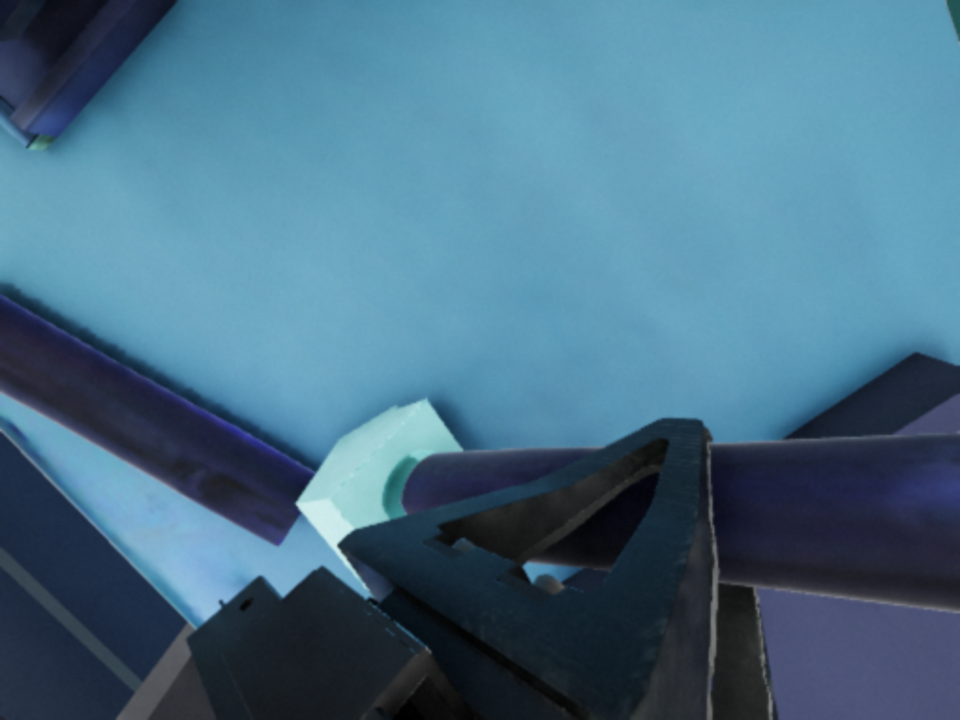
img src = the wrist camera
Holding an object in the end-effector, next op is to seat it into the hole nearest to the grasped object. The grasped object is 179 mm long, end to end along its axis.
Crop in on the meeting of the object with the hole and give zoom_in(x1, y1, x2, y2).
zoom_in(240, 180, 780, 720)
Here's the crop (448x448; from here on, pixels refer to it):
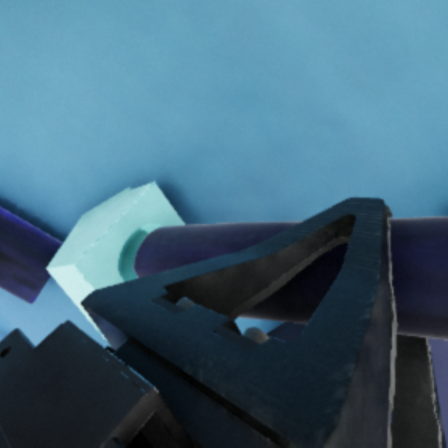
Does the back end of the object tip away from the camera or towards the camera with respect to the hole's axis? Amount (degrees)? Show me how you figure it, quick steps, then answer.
If it were straight, the object would be seen about 38° from end-on
It's seen about 44° from end-on
Its back end leans 44 - 38 = 6° away from the camera, so its leading end points towards the camera
So: Away, 6°
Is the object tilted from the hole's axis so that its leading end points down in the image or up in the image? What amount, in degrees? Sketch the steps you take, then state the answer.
Leading end at (162, 265)
50 mm back along its center line: (257, 269)
If it were straight, that would be at (249, 255)
The difference has a component of 14.8 px down in the image
At about 2.89 px/mm, that's 14.8 / 2.89 = 5.1 mm
Its back end leans asin(5.1 / 50) = 6° that way, so its leading end points up in the image
So: Up, 6°
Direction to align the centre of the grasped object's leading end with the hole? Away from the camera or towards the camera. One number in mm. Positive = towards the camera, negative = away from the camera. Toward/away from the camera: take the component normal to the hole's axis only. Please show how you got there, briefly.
Leading end at (162, 265), hole at (154, 266)
Gap along the axis ≈ 5.8 mm
Pushed straight in, it lands at (154, 266)
Its miss has a component of 0.3 px towards the camera
Scale that way ≈ 1.78 px/mm
Offset = 0.3 / 1.78 = 0.2 mm
So: -0.2
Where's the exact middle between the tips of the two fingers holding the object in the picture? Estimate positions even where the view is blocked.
(384, 254)
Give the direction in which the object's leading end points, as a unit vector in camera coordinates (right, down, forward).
[-0.75, 0.16, 0.64]
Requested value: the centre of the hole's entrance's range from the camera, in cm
19.1 cm
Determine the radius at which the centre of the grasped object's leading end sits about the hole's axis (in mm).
0.2 mm
